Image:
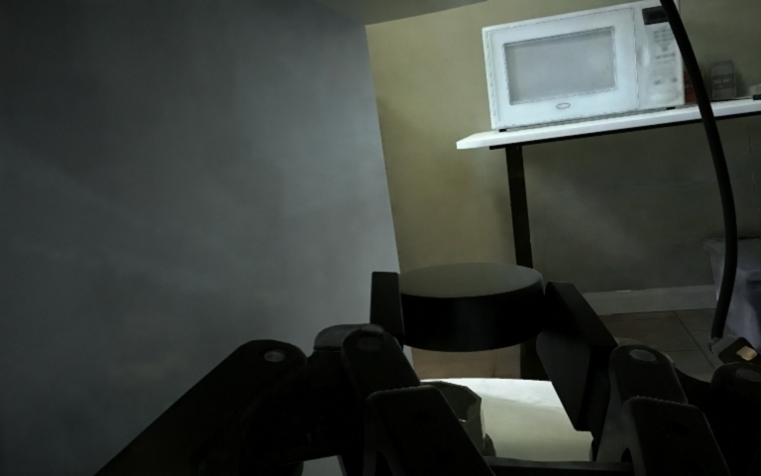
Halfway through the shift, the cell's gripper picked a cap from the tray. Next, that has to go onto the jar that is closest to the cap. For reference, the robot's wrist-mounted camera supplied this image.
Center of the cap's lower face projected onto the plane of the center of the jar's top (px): (473, 403)
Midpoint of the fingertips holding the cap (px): (466, 308)
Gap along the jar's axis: 23.3 mm
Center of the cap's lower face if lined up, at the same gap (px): (406, 333)
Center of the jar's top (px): (416, 408)
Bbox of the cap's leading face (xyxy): [387, 306, 545, 353]

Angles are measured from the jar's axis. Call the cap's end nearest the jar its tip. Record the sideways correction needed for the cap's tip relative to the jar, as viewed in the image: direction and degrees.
Right, 3°

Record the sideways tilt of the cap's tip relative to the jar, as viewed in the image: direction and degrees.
Left, 3°

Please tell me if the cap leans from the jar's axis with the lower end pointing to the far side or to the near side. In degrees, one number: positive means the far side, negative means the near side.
-1
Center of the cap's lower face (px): (464, 327)
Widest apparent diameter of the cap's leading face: 157 px
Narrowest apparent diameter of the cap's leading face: 47 px

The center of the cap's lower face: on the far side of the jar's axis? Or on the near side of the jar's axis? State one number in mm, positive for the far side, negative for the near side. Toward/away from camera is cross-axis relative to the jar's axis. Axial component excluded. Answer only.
-0.8
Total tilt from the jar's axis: 3°
